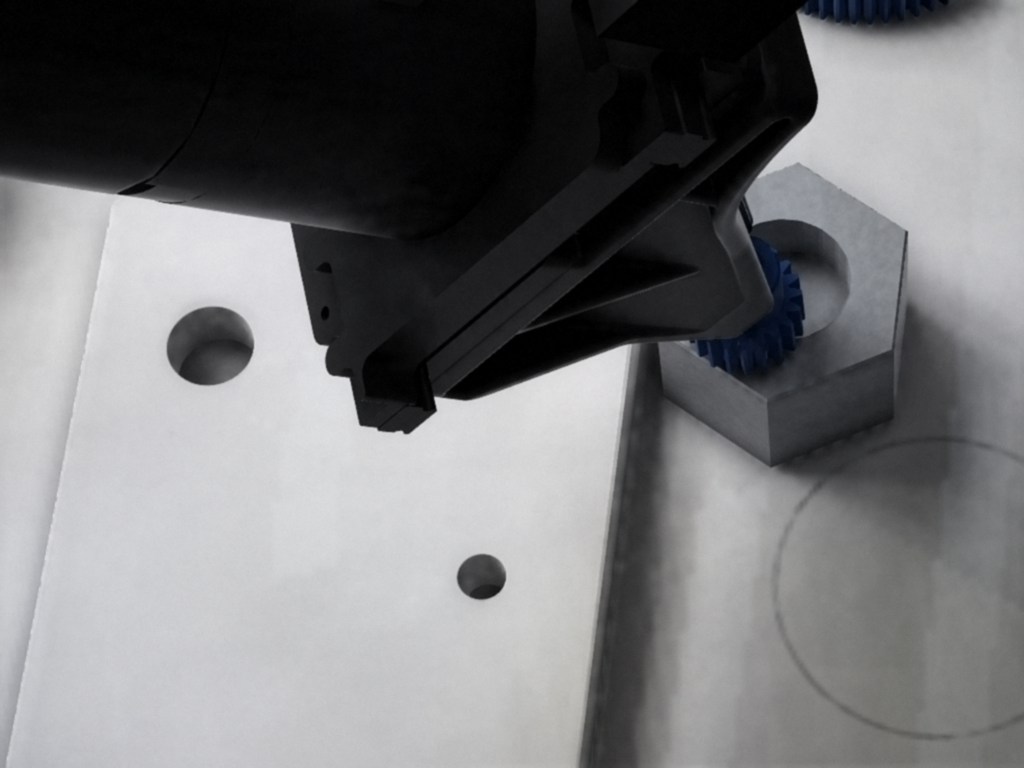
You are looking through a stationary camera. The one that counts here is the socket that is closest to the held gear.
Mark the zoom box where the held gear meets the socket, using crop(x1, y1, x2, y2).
crop(520, 70, 940, 490)
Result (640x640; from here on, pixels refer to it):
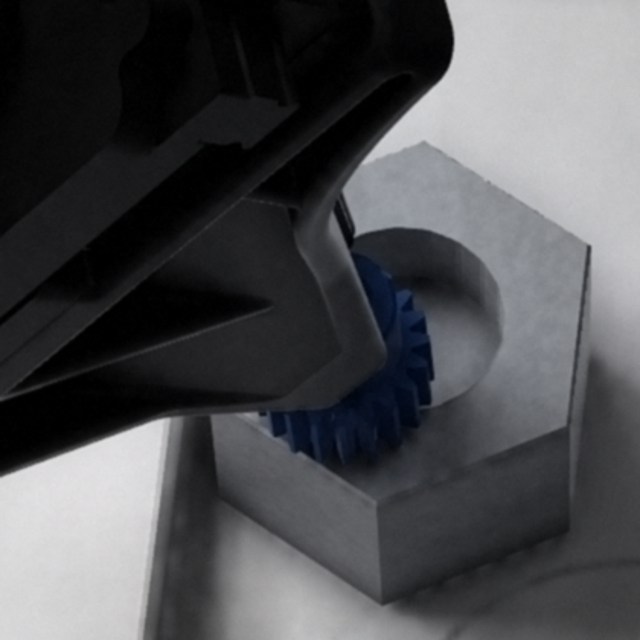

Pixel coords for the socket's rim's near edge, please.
(405, 411)

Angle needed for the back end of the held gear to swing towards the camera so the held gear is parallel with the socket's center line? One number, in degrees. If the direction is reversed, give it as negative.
-1.1

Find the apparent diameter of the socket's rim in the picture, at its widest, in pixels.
209 px

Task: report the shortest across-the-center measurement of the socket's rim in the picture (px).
183 px

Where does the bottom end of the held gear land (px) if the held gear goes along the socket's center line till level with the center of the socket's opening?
(344, 390)

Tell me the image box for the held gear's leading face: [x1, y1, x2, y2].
[252, 301, 434, 465]

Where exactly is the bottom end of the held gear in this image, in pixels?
(343, 382)

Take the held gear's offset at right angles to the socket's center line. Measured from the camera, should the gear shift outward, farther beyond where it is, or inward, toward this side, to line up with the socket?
Outward

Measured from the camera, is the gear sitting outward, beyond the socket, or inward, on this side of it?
Inward

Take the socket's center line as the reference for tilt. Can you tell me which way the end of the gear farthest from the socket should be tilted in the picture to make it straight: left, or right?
Right

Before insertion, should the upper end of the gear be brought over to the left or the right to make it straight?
right

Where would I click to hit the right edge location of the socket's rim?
(504, 312)

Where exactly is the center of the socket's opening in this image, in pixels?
(400, 318)

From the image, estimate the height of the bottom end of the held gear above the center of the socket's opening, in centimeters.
0.19 cm
